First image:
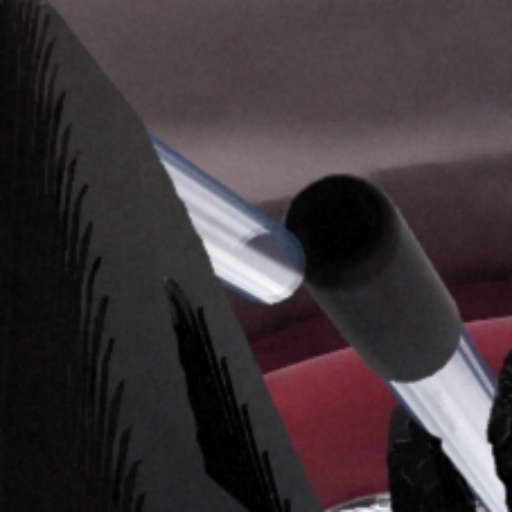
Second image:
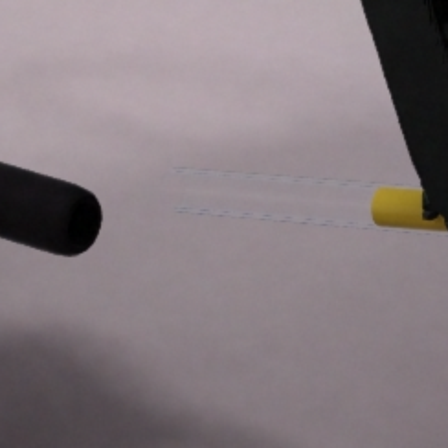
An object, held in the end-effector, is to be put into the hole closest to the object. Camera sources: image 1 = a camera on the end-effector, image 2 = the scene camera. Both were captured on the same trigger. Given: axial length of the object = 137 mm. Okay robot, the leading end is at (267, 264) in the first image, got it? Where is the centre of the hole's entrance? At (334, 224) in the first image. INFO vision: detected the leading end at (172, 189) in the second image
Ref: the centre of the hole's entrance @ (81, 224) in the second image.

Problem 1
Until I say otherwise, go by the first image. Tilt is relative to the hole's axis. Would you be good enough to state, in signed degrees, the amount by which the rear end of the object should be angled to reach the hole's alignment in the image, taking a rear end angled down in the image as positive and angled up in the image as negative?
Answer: -11°
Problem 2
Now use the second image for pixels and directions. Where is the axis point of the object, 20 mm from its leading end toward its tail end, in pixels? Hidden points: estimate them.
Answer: (304, 200)
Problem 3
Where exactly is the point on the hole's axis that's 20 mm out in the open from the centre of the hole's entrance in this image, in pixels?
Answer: (206, 267)
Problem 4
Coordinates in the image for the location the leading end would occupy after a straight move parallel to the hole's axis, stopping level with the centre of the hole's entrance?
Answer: (99, 165)
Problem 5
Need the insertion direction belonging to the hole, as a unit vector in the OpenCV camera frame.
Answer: [-0.79, -0.25, 0.55]
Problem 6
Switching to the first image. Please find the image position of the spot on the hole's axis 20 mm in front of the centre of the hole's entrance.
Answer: (259, 114)
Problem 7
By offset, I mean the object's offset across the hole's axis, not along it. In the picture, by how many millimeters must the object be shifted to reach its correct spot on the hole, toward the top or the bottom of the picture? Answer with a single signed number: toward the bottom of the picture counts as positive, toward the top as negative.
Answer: -7.7 mm
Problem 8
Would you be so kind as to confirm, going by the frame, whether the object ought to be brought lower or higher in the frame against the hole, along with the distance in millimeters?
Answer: Higher, 7.7 mm
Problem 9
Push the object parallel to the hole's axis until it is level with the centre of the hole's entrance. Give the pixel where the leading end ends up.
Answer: (312, 320)
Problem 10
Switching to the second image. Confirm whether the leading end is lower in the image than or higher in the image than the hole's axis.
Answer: Higher
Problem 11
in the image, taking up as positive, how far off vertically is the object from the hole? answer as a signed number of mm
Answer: +7.9 mm
